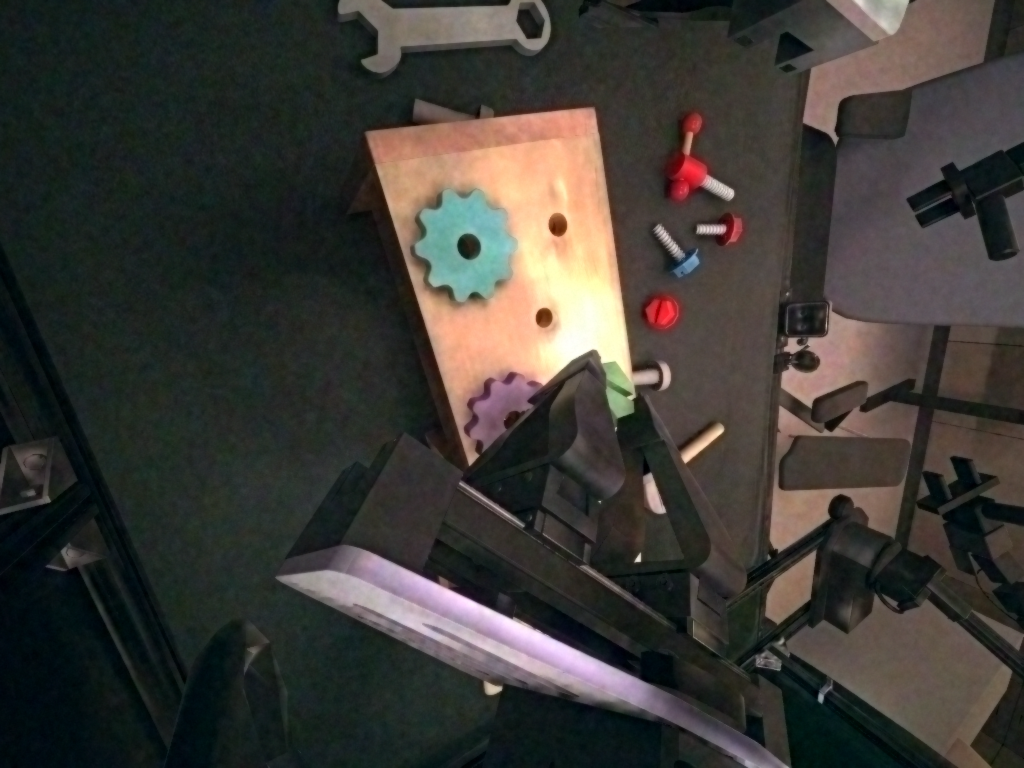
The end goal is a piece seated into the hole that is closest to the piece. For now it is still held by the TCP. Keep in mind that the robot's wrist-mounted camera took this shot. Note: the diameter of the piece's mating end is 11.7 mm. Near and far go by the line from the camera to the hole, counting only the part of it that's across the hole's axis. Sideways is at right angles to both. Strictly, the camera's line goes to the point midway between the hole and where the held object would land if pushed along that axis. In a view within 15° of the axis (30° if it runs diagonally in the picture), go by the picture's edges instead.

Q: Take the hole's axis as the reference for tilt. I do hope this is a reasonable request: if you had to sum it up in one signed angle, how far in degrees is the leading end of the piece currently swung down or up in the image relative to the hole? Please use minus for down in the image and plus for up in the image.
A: -33°

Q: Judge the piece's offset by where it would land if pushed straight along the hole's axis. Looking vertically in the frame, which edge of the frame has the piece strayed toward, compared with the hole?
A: The top edge
